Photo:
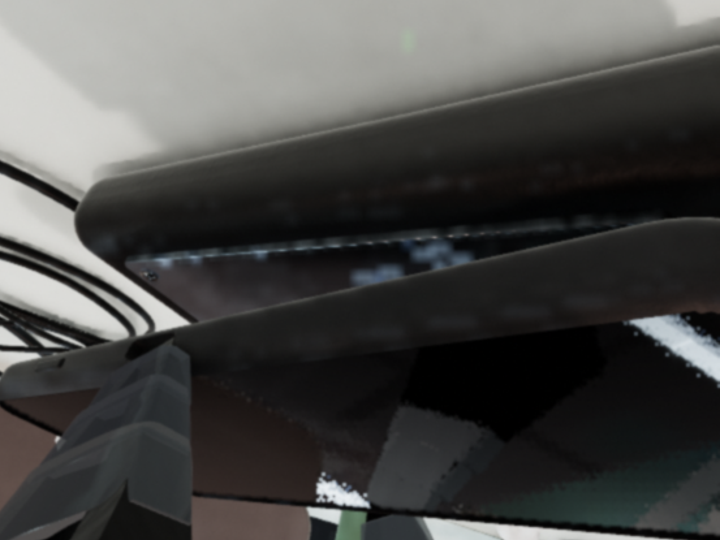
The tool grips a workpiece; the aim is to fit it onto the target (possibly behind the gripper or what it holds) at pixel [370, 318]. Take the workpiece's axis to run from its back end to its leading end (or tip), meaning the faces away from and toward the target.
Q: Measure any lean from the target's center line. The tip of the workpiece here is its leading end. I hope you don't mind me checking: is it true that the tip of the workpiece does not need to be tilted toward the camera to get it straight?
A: No
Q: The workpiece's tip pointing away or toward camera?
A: away
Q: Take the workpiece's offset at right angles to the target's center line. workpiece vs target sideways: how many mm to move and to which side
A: 8.9 mm, right
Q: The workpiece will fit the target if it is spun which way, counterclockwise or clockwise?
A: clockwise
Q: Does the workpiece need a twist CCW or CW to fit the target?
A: It needs a 9.7° twist CW.
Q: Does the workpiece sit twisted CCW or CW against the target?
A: It sits twisted 9.7° CCW.
